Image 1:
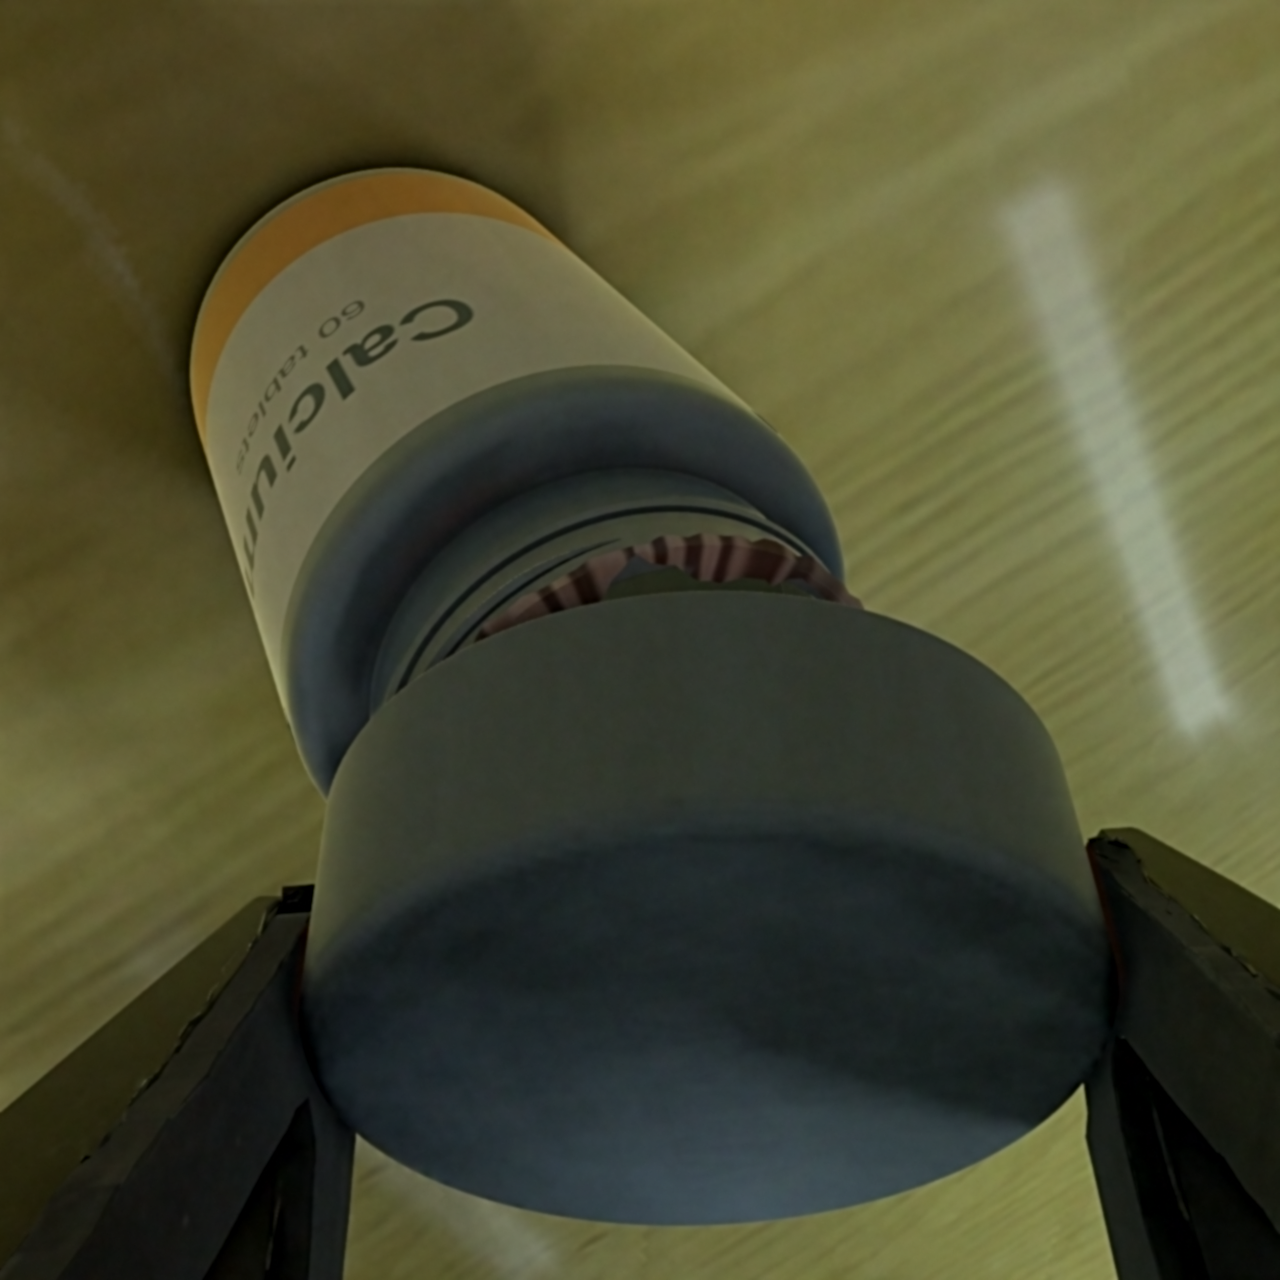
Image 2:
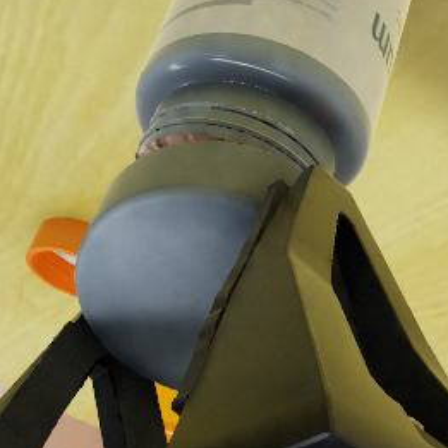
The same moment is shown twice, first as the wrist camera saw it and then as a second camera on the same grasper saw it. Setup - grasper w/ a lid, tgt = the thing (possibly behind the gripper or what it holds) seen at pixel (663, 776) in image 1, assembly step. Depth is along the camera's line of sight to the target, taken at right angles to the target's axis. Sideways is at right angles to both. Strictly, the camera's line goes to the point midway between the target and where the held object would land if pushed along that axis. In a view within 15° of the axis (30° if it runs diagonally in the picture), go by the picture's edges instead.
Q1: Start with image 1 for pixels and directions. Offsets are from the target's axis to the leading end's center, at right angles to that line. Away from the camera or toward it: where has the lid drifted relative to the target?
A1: Toward it
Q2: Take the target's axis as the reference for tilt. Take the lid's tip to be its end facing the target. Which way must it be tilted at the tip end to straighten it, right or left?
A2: left
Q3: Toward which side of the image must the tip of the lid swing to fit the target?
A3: Left
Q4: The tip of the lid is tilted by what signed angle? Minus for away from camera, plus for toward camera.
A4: +5°
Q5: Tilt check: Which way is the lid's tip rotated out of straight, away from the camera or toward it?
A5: The tip is rotated 5° toward the camera.
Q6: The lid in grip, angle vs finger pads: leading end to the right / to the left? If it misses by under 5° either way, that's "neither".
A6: neither
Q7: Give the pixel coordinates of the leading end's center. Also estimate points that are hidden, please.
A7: [695, 851]
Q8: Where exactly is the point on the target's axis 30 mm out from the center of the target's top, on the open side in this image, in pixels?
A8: [846, 1056]
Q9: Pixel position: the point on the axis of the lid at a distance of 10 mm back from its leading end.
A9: [703, 977]
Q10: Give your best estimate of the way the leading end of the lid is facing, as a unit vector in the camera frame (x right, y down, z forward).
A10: [-0.02, -0.71, 0.70]
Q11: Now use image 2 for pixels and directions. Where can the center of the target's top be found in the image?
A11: [222, 203]
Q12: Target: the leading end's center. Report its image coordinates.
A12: [219, 253]
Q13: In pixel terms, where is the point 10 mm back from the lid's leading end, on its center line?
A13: [210, 285]
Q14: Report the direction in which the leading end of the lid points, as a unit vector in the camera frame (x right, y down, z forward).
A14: [0.23, -0.63, 0.74]
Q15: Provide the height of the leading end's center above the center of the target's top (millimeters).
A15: 11
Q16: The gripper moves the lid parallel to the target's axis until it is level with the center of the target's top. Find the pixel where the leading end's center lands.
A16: [235, 207]
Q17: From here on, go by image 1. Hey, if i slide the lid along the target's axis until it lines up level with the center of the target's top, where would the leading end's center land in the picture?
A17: [638, 761]
